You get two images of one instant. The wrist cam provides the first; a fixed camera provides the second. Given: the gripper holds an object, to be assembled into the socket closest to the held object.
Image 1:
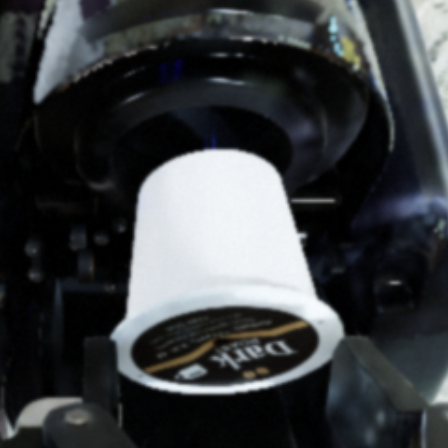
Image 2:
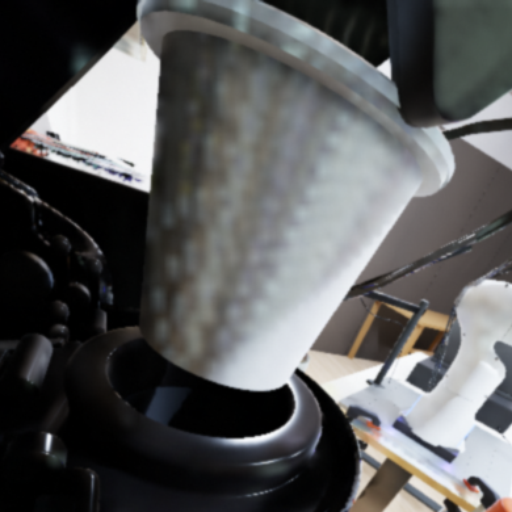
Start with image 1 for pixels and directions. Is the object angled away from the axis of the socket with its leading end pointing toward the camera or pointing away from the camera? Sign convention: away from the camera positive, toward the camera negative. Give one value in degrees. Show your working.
If it were straight, the object would be seen about 58° from end-on
It's seen about 53° from end-on
Its tail end leans 58 - 53 = 5° toward the camera, so its leading end points away from the camera
Answer: 5
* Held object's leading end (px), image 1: (209, 197)
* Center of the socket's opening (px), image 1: (198, 165)
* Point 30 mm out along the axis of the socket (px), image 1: (204, 268)
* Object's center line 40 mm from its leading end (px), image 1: (222, 338)
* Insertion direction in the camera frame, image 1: [0.02, -0.92, 0.39]
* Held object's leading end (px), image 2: (219, 346)
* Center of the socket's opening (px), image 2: (207, 377)
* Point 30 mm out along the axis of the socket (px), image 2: (238, 250)
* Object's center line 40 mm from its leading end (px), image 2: (295, 134)
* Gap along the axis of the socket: 9.8 mm
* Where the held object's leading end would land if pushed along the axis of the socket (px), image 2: (209, 381)
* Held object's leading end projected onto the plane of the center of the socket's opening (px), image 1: (207, 164)
